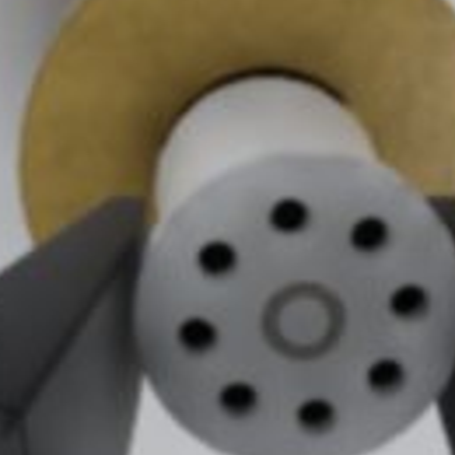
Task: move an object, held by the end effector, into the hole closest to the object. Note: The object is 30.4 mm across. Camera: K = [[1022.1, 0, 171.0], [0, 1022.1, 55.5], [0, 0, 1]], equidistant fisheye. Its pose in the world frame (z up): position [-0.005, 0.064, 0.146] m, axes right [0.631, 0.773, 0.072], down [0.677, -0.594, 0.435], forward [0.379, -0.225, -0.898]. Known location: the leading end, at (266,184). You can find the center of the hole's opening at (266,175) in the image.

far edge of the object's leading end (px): (292,284)
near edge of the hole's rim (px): (239,70)
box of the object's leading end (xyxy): [158, 77, 373, 287]
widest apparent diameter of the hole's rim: 219 px
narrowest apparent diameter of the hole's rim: 209 px
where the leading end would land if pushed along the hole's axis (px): (265,178)
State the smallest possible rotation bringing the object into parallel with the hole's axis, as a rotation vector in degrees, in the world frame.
[2, 3, 0]
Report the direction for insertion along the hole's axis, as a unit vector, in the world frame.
[0.29, -0.12, -0.95]
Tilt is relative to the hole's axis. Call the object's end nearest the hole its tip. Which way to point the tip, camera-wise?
Toward the camera.
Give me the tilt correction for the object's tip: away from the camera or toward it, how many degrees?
Toward the camera, 3°
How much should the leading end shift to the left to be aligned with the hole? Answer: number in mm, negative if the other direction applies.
-0.3
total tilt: 3 degrees
